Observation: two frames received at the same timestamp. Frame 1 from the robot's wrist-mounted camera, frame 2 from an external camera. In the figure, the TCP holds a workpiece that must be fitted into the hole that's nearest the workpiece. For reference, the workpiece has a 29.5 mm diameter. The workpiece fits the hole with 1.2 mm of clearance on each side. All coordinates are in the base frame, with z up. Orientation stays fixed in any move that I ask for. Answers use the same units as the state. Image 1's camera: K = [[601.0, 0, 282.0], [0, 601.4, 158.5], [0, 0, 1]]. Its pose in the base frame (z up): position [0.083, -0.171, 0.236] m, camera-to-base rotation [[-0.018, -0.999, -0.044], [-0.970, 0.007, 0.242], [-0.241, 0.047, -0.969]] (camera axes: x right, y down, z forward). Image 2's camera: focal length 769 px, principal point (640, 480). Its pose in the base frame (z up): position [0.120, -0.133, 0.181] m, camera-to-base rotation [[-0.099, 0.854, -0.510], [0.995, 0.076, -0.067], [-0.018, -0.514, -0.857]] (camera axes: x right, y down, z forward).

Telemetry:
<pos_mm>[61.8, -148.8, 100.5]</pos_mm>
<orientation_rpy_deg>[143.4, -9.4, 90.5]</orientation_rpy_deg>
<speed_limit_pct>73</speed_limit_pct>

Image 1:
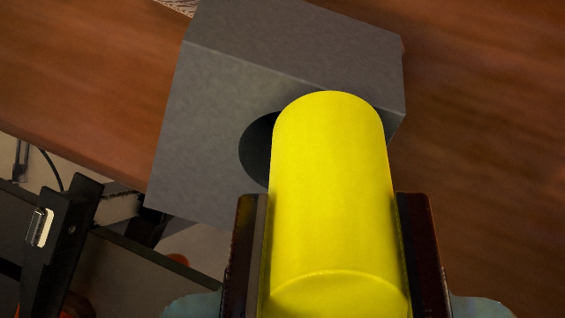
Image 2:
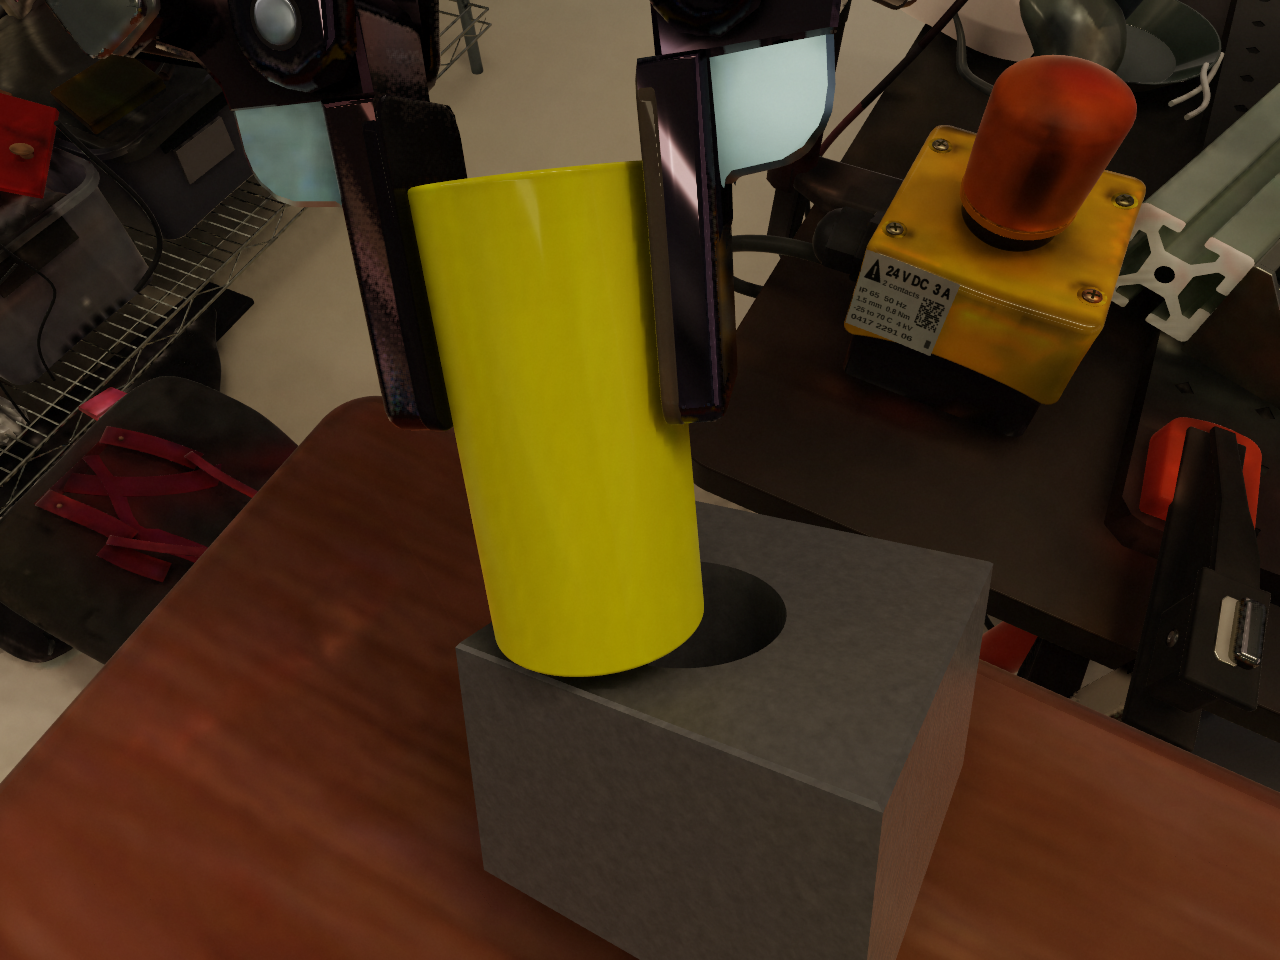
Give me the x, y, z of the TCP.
[61.8, -148.8, 100.5]
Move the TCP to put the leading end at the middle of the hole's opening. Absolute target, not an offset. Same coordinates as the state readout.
[56.4, -137.6, 92.7]
